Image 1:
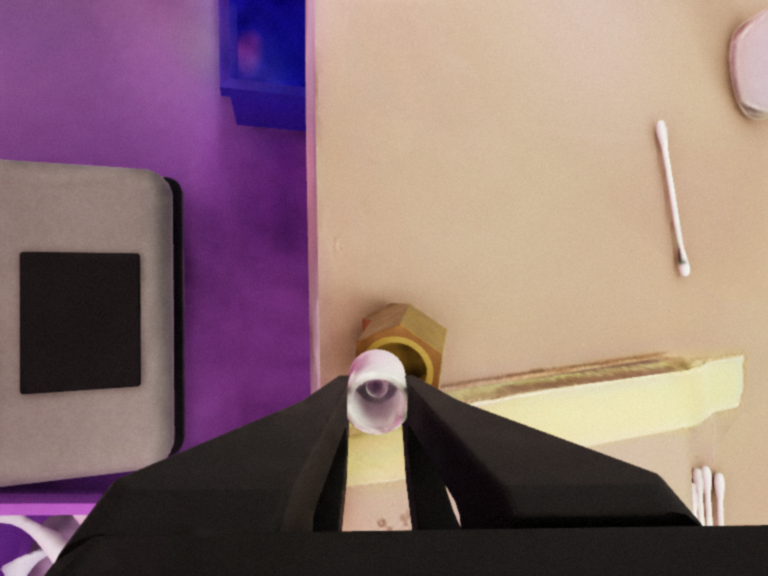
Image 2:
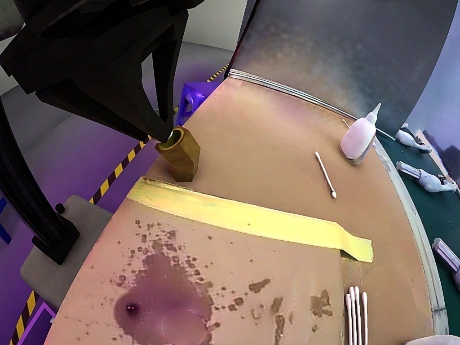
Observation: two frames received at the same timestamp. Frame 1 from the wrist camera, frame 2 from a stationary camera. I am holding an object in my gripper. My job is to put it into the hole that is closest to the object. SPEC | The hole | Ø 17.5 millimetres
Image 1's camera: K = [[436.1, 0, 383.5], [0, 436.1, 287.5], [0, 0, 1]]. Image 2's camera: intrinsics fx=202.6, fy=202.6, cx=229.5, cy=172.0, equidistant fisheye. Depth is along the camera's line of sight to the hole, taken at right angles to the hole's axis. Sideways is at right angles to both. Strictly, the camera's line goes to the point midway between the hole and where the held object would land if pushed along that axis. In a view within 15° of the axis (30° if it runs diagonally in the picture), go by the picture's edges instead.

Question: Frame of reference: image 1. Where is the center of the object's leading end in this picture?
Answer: (376, 375)

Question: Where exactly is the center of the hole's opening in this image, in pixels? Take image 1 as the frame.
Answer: (396, 370)

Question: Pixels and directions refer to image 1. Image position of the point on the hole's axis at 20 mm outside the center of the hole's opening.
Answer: (382, 405)

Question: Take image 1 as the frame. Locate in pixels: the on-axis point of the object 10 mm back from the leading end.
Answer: (377, 391)

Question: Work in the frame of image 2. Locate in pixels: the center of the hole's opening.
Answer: (170, 138)

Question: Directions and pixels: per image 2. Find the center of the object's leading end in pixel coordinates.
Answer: (162, 135)

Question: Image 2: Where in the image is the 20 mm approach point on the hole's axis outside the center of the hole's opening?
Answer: (155, 118)

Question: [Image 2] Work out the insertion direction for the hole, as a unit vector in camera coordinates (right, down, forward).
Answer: [0.33, 0.57, 0.75]

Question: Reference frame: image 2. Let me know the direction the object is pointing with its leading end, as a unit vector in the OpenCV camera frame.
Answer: [0.11, 0.59, 0.80]

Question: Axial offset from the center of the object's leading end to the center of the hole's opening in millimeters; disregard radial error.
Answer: 4.4 mm

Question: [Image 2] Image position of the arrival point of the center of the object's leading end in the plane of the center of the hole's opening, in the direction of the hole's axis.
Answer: (165, 139)

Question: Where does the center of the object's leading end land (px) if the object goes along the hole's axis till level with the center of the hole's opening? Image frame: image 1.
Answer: (380, 368)

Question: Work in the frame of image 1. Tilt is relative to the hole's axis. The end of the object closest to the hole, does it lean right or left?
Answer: It leans left.

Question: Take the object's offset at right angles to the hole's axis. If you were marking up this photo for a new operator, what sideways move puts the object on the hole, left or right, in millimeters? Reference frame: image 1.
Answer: Right, 4.6 mm

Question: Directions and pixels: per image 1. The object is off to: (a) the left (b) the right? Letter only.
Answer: a

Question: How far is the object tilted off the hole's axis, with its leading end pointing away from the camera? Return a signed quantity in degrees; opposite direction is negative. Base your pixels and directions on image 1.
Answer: 7

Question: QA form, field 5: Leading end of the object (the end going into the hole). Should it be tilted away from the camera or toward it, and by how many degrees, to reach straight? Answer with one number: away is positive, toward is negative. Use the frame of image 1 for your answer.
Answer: -7°

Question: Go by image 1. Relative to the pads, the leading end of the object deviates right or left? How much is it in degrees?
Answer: right, 1°

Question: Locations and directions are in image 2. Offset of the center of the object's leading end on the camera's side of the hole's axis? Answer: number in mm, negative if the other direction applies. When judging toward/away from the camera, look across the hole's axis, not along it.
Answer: -3.8
